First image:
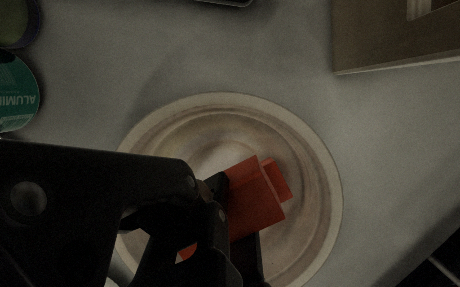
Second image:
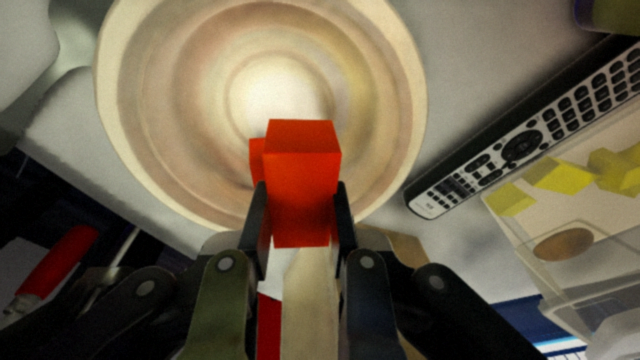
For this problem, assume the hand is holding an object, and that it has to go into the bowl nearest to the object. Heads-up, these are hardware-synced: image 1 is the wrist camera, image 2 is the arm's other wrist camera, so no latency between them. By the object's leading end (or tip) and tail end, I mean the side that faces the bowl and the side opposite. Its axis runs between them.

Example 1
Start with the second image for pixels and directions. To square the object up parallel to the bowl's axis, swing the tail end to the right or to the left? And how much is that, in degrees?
right, 1°

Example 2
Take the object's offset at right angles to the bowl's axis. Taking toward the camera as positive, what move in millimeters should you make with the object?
7.8 mm

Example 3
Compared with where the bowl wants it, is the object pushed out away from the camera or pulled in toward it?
Pushed out

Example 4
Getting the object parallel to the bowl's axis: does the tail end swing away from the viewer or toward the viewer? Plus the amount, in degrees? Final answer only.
away, 1°
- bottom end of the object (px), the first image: [224, 195]
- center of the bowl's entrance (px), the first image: [221, 213]
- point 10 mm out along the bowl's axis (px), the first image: [220, 221]
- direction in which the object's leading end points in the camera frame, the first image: [0.03, -0.23, 0.97]
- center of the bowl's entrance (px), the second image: [280, 155]
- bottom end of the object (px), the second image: [301, 170]
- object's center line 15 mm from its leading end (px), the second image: [301, 188]
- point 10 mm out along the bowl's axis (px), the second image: [279, 167]
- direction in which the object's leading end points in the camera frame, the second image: [-0.09, -0.64, 0.77]
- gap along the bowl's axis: 2.0 mm
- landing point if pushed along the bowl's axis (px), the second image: [300, 168]
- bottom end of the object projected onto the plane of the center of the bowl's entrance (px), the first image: [224, 193]
